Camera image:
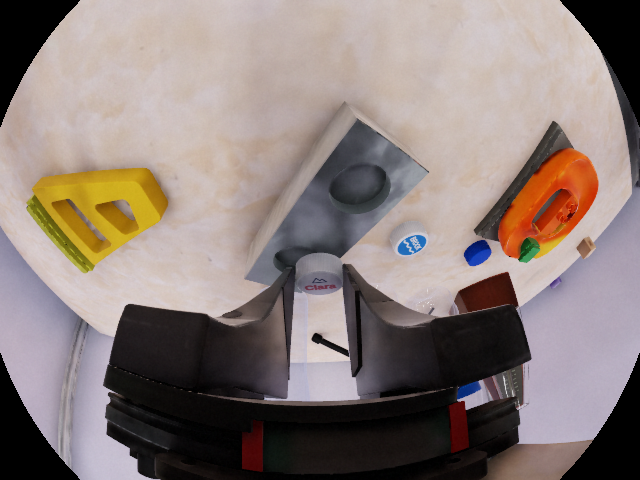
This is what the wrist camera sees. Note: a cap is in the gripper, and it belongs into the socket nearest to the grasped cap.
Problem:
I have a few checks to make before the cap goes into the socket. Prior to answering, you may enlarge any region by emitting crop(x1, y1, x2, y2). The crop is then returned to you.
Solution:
crop(210, 180, 370, 340)
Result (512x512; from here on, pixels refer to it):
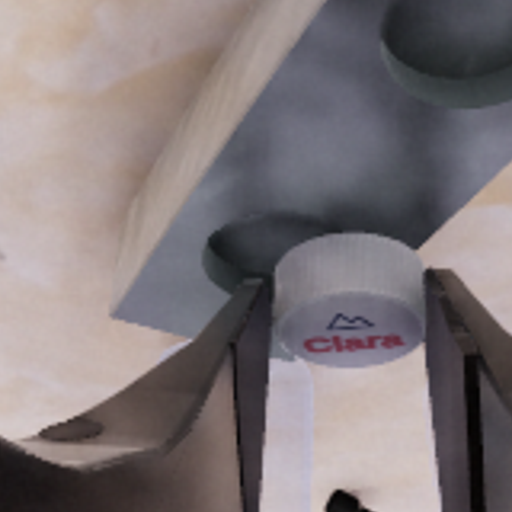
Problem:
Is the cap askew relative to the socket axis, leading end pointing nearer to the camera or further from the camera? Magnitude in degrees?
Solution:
0 degrees
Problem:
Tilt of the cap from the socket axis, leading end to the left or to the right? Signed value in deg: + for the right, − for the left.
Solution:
4
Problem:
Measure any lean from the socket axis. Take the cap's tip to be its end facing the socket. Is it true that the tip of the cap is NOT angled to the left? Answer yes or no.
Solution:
yes
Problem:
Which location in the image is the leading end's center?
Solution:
(350, 279)
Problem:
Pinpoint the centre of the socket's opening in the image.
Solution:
(278, 261)
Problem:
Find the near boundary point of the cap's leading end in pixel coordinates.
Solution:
(350, 232)
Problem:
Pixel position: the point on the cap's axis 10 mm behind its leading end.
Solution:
(351, 321)
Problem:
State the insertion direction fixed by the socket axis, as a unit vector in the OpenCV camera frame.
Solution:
[-0.09, -0.75, 0.66]
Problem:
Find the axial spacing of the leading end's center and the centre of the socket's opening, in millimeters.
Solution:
4
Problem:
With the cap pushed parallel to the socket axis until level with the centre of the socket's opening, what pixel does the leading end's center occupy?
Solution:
(348, 262)
